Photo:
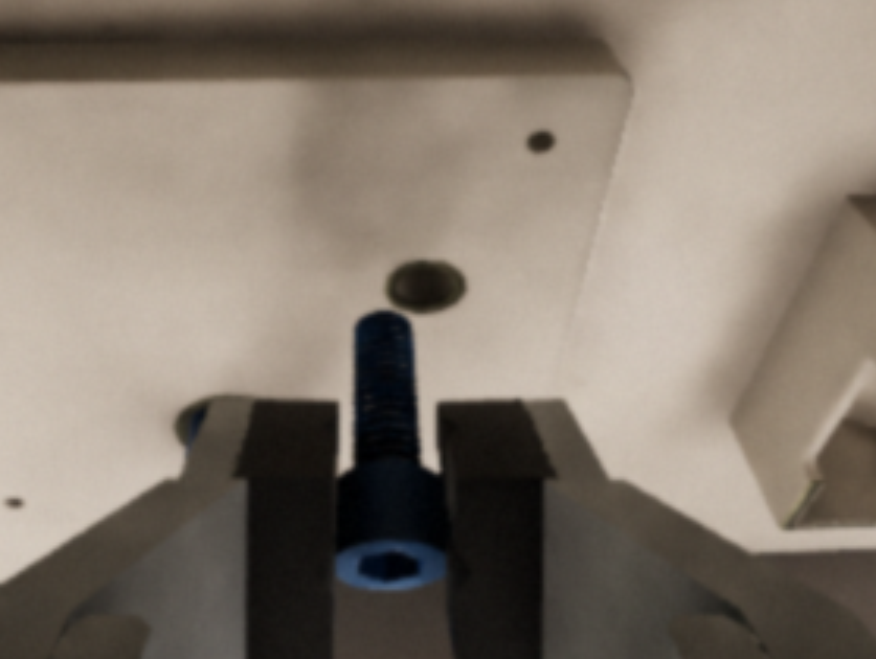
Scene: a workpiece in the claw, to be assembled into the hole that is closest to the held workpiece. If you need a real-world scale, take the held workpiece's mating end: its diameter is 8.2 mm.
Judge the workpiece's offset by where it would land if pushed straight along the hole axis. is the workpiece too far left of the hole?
yes

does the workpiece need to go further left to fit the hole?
no

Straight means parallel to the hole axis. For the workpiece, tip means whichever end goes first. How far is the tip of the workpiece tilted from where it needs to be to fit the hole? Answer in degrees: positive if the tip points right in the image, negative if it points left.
+2°

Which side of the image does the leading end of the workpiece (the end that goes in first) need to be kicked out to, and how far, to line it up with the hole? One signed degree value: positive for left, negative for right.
2°

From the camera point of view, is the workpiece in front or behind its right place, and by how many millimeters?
In front, 4.3 mm

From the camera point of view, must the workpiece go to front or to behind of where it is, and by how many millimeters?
To behind, 4.3 mm

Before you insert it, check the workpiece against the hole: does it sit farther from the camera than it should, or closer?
Closer
